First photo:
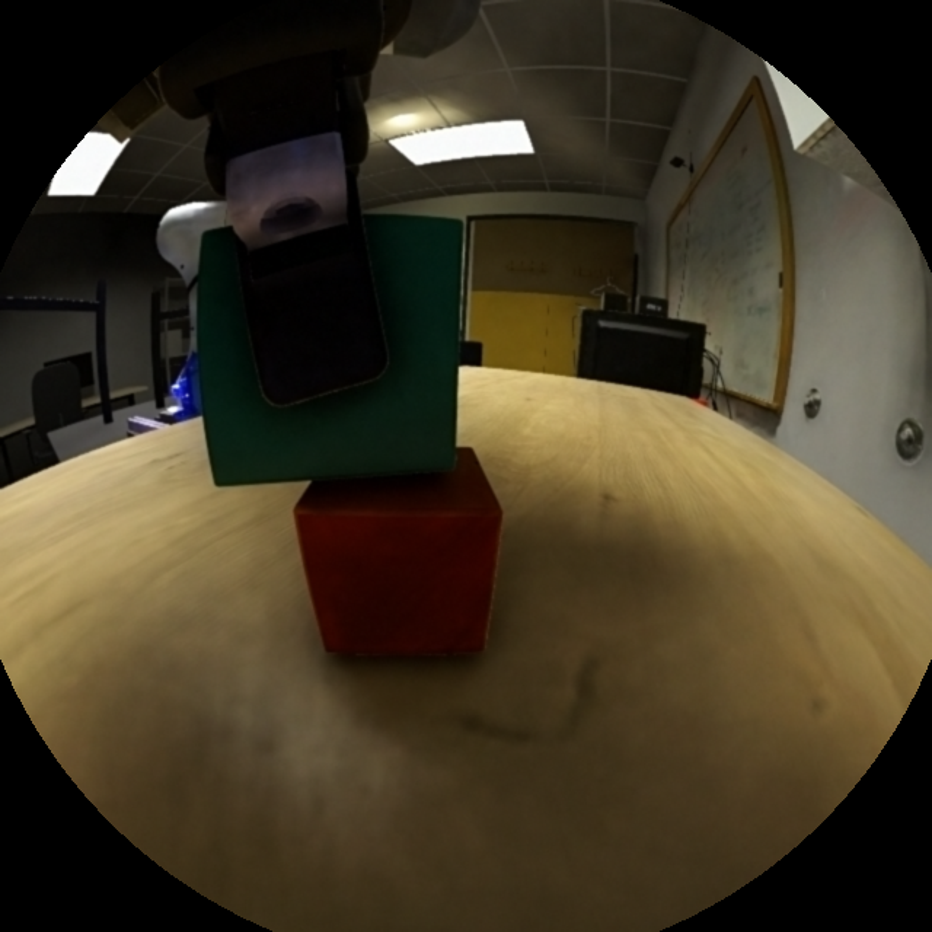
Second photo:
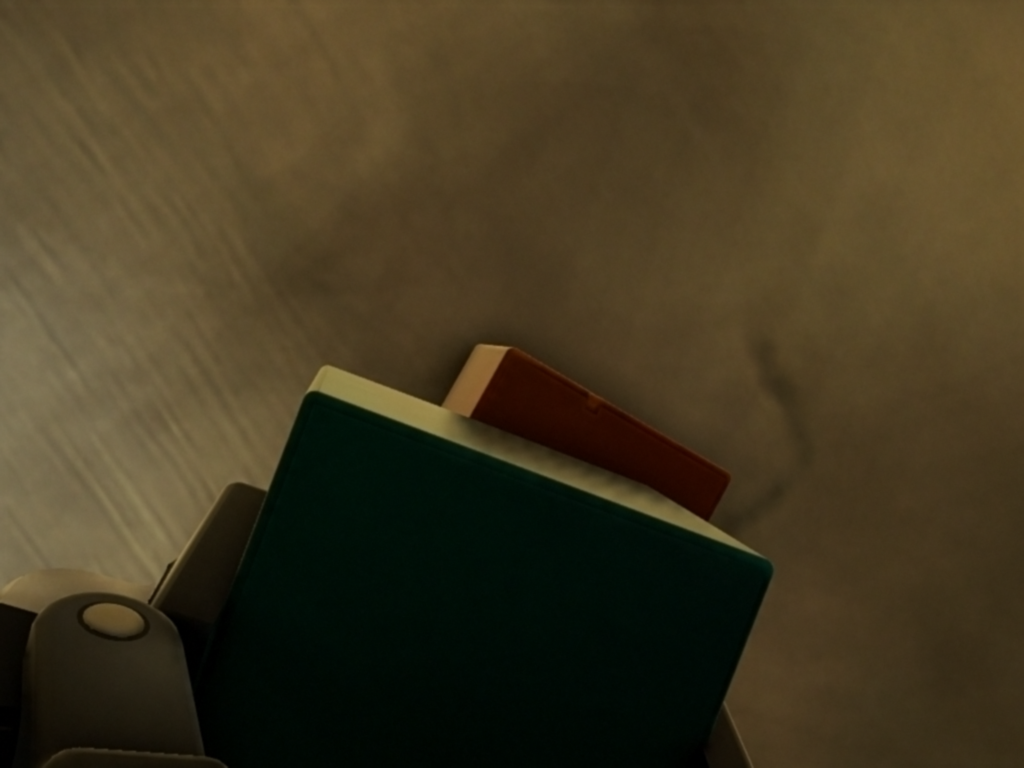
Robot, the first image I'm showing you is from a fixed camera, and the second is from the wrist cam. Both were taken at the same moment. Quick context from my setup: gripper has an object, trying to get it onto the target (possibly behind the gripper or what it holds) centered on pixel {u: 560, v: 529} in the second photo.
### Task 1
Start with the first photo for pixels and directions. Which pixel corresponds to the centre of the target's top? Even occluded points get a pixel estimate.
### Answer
[400, 469]

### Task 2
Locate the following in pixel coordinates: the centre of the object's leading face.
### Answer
[338, 445]

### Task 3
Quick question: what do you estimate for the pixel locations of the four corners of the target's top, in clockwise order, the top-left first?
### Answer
[334, 443], [473, 444], [506, 509], [288, 508]

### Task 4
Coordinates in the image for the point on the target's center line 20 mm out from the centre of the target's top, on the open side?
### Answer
[400, 379]

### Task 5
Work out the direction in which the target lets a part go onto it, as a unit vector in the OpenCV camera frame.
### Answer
[-0.05, 0.94, 0.34]

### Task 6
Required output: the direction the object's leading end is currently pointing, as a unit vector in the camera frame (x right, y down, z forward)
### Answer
[-0.03, 0.94, 0.33]

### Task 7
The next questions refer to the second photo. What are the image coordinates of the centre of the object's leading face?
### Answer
[427, 592]

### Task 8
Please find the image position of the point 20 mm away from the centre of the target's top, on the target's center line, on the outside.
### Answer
[591, 557]

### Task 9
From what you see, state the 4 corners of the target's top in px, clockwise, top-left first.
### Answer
[511, 343], [739, 476], [608, 708], [374, 584]

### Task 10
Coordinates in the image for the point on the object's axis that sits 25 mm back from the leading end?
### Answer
[438, 645]

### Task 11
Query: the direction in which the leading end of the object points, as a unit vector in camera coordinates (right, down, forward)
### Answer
[-0.13, -0.07, 0.99]

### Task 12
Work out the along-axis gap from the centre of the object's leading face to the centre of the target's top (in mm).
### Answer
1.6 mm

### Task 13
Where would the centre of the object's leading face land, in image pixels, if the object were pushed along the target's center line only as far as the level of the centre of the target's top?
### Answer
[426, 590]

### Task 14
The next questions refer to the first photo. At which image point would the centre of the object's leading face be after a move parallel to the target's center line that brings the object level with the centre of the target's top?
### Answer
[339, 451]

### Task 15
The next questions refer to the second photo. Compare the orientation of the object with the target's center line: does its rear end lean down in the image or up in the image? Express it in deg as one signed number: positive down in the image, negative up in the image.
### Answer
0.7

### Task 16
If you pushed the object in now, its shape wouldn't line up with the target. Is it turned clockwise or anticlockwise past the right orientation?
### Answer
It's turned anticlockwise past it.

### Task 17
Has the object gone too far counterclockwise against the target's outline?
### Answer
Yes

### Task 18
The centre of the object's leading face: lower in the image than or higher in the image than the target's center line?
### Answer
Lower

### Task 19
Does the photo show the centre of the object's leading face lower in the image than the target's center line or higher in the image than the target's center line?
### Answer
Lower

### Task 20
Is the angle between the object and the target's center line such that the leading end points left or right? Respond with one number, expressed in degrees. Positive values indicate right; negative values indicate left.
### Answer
1.5

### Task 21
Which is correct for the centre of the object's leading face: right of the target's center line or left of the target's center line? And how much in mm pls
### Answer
Left, 19.4 mm

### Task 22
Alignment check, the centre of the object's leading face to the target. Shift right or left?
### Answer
Right
